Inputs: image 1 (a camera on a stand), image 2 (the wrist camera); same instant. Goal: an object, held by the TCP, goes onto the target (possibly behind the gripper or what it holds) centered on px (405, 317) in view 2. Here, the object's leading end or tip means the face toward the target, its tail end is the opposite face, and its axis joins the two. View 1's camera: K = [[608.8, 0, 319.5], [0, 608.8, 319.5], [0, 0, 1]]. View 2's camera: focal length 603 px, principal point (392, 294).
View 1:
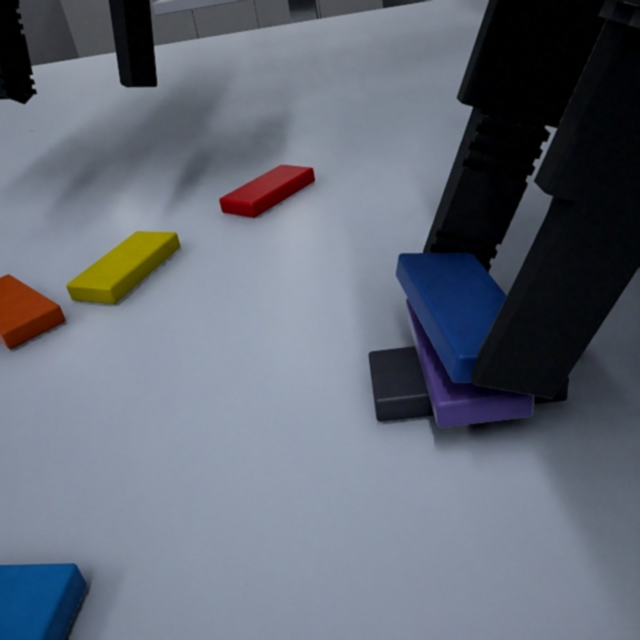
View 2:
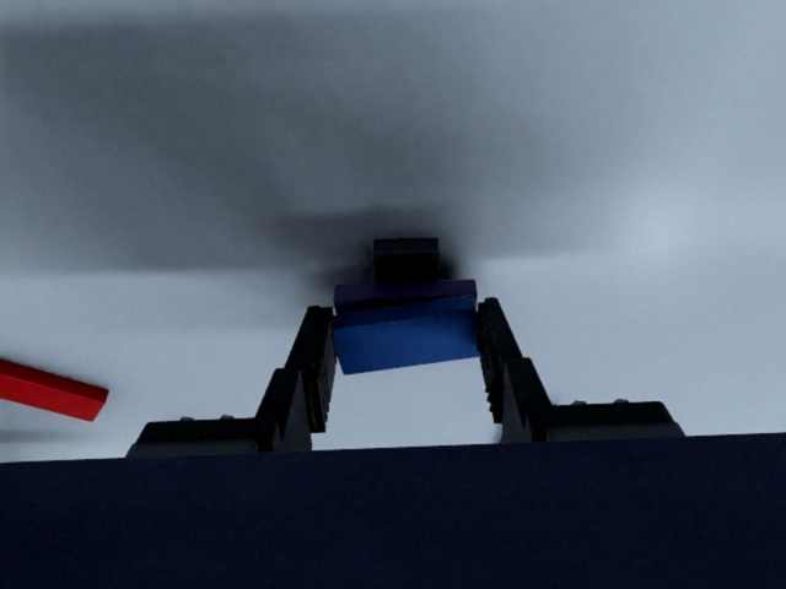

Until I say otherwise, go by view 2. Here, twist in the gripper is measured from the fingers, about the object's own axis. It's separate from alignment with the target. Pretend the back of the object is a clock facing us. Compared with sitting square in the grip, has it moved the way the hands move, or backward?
It has moved backward, 7°.
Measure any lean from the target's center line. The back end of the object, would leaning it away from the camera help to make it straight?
Yes
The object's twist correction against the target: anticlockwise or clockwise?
The twist correction is clockwise.
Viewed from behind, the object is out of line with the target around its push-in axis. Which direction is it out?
Counterclockwise
